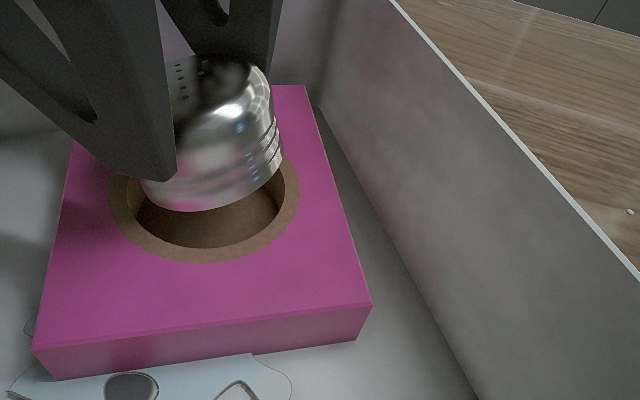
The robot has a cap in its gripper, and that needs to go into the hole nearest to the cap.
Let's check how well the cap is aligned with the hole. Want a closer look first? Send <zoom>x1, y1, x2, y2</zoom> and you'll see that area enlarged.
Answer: <zoom>50, 40, 340, 330</zoom>
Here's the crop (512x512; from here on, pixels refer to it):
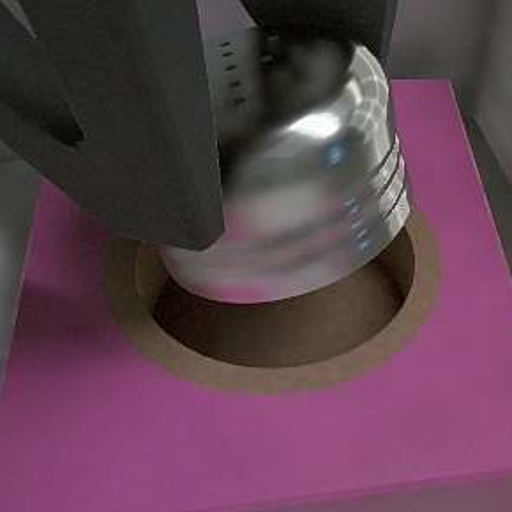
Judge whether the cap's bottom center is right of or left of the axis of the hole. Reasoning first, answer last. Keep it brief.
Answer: Bottom at (289, 215), hole at (280, 256)
Gap along the axis ≈ 6.7 mm
Pushed straight in, it lands at (291, 249)
Its miss has a component of 11.2 px right
Scale that way ≈ 7.46 px/mm
Offset = 11.2 / 7.46 = 1.5 mm
So: right
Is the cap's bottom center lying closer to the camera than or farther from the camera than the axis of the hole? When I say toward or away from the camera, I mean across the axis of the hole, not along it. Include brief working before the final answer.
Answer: Bottom at (289, 215), hole at (280, 256)
Gap along the axis ≈ 6.7 mm
Pushed straight in, it lands at (291, 249)
Its miss has a component of 6.0 px farther from the camera
Scale that way ≈ 5.34 px/mm
Offset = 6.0 / 5.34 = 1.1 mm
So: farther
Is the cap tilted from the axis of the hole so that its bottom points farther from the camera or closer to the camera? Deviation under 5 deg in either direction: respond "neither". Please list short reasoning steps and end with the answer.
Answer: If it were straight, the cap would be seen about 45° from end-on
It's seen about 56° from end-on
Its top leans 56 - 45 = 11° farther from the camera, so its bottom points closer to the camera
So: closer
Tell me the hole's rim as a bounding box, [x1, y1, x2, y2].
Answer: [134, 166, 414, 367]
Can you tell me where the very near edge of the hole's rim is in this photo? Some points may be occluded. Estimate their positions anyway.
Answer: (285, 367)
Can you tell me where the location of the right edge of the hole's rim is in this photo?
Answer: (413, 250)
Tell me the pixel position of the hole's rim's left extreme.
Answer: (135, 262)
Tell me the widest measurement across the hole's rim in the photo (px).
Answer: 280 px
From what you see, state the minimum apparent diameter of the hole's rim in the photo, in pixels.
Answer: 201 px
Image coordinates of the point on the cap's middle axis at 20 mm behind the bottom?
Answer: (235, 78)
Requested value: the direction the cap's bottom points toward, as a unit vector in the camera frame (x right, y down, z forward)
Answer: [0.15, 0.73, 0.67]
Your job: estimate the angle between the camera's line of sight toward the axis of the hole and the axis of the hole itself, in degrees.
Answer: 42 deg
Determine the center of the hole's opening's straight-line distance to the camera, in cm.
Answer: 11.0 cm
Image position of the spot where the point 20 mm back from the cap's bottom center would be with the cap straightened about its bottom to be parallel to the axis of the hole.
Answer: (283, 88)
